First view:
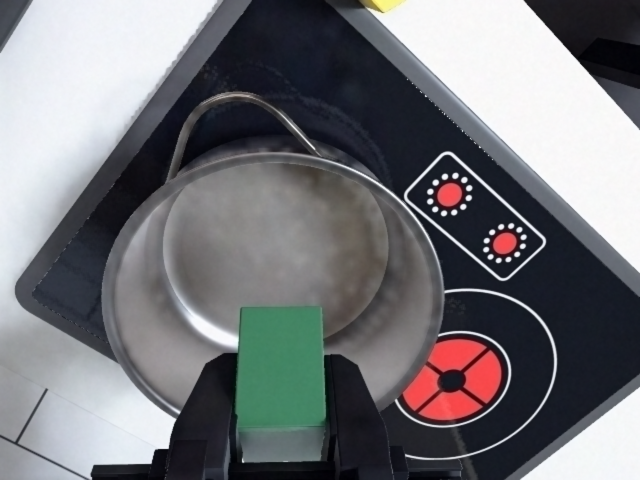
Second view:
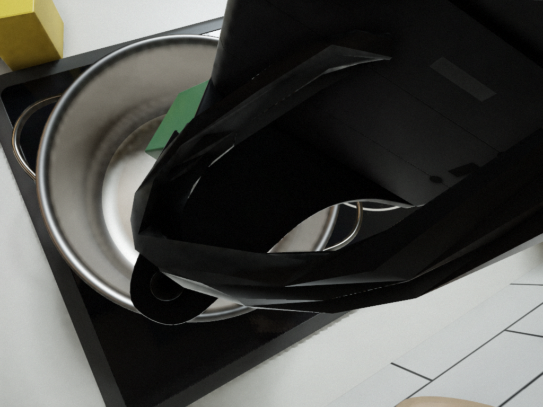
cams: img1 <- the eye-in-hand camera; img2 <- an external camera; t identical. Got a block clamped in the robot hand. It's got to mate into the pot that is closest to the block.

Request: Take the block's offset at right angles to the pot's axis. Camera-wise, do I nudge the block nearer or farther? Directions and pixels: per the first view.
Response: farther

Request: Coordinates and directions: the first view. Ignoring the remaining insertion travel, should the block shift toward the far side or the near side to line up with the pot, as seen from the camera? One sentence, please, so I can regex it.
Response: It should shift toward the far side.

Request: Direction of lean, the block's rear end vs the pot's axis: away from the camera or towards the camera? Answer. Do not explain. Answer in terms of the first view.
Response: away

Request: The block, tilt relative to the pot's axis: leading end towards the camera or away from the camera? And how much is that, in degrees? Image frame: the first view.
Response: 30 degrees towards

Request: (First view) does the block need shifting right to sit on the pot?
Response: no

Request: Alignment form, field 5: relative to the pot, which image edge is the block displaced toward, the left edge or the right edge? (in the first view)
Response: Right edge
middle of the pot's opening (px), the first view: [276, 316]
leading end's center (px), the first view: [282, 332]
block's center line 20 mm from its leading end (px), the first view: [281, 389]
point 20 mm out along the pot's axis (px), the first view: [276, 350]
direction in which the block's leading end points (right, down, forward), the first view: [-0.03, -0.82, 0.57]
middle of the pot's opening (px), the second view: [202, 165]
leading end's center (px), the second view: [204, 151]
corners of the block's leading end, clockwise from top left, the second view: [178, 92], [253, 151], [226, 205], [143, 151]
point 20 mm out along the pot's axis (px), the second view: [204, 148]
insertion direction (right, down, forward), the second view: [-0.21, 0.21, 0.95]
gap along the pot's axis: 10.9 mm
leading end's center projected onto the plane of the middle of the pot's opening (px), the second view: [203, 161]
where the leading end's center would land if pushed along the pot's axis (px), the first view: [281, 315]

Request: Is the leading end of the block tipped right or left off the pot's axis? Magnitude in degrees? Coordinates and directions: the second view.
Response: 27 degrees left

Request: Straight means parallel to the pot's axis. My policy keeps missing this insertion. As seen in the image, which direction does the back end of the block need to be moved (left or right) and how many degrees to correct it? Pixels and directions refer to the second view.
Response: Left, 27 degrees
